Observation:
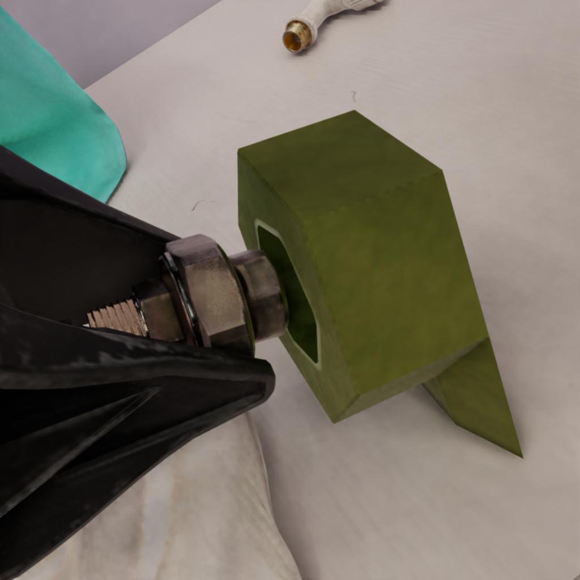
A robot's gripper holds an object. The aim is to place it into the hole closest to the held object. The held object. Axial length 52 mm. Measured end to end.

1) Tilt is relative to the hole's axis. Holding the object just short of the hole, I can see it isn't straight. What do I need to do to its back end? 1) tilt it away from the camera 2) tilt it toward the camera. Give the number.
1
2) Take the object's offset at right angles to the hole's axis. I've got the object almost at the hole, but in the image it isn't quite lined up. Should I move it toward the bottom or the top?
bottom
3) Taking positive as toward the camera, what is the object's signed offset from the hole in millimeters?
+2.9 mm
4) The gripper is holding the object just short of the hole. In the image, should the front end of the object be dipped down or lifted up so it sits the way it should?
up
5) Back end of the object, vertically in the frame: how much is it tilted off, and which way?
4°, up
